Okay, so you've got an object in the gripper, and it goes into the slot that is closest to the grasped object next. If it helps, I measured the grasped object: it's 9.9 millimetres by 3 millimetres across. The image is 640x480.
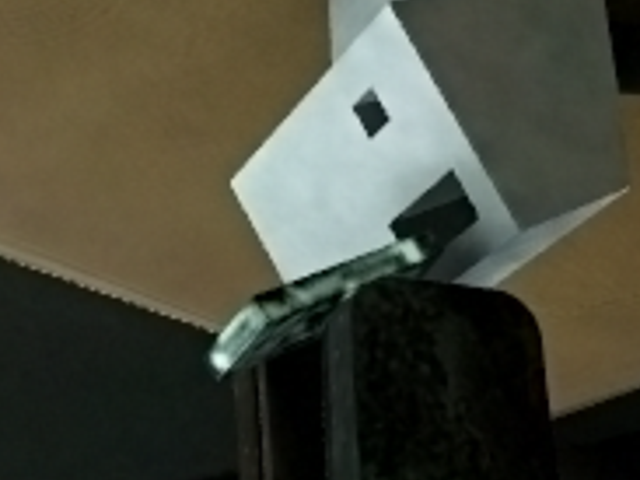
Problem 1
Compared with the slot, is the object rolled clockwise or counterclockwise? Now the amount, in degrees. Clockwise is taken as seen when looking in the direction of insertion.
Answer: counterclockwise, 11°
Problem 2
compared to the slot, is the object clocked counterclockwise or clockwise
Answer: counterclockwise
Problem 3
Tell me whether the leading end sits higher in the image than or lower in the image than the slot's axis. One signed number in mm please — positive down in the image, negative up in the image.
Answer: +4
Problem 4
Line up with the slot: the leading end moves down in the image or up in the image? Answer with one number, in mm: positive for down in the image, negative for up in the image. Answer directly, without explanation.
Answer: -4
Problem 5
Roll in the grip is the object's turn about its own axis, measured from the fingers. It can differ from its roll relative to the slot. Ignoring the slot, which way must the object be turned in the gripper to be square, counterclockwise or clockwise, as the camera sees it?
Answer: It must be turned clockwise in the gripper.
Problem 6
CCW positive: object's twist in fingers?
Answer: +11°
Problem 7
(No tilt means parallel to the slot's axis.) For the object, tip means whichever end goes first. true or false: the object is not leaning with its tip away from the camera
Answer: true
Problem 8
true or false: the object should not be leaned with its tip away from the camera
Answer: false
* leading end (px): (421, 266)
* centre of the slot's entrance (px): (432, 221)
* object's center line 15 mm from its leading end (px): (309, 311)
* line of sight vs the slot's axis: 47°
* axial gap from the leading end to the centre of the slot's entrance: 4 mm
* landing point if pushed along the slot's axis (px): (447, 255)
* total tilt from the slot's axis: 6°
